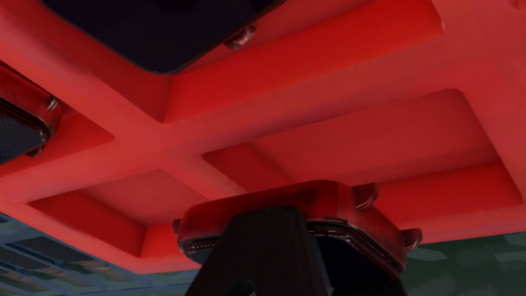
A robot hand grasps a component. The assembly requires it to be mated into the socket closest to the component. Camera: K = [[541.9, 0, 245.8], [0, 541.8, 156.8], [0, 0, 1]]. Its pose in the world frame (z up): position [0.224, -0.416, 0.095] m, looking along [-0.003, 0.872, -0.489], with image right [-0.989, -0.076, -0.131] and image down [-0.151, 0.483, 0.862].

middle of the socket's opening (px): [362, 181]
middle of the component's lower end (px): [292, 212]
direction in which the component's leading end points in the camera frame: [0.12, -0.86, 0.49]
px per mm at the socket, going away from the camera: 1.8
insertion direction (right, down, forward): [0.13, -0.86, 0.49]
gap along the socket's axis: 16 mm
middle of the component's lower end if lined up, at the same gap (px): [360, 239]
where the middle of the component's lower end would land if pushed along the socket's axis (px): [298, 152]
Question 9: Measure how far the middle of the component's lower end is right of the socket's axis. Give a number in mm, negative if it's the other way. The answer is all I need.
-16
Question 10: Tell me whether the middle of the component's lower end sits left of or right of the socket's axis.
left
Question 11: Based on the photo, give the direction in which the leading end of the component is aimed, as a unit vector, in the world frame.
[0.01, 0.00, -1.00]
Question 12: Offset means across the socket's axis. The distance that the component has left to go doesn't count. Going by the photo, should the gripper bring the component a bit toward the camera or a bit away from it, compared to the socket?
A bit away from the camera, 13 mm.
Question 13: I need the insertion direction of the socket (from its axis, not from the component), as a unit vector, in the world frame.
[0.00, 0.00, -1.00]
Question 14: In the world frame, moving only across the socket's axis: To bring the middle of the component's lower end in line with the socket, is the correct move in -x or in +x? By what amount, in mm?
-x, 18 mm
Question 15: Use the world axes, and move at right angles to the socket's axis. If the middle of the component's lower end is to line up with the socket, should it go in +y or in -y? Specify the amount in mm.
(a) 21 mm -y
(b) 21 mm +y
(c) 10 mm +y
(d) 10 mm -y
c
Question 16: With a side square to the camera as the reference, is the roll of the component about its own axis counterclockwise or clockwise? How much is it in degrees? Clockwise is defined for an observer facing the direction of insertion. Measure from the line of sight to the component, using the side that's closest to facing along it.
counterclockwise, 34°
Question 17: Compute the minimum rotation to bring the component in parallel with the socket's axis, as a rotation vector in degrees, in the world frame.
[0, 0, 0]
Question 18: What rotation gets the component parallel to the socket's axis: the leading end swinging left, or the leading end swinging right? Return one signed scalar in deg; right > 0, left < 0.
0
